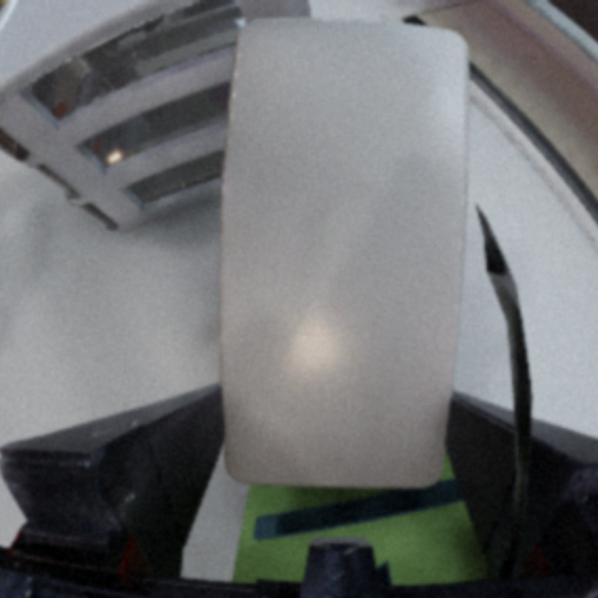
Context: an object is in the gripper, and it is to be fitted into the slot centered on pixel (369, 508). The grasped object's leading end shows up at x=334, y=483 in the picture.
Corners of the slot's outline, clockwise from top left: x=277, y=515, x=460, y=478, x=468, y=497, x=274, y=535
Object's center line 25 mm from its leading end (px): x=336, y=418
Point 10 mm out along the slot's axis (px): x=365, y=490
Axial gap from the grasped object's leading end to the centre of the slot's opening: 23 mm
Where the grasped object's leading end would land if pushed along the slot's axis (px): x=347, y=526
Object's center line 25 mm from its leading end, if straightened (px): x=317, y=426
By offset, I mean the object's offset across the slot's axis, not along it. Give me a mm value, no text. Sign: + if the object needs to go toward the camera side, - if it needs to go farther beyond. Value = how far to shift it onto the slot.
-7
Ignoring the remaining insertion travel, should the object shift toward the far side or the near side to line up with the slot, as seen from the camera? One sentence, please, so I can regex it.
It should shift toward the far side.
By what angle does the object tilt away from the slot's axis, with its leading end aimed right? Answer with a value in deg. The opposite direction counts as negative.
-15.4
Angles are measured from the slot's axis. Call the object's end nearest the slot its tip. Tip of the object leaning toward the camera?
Yes
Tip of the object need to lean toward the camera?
No
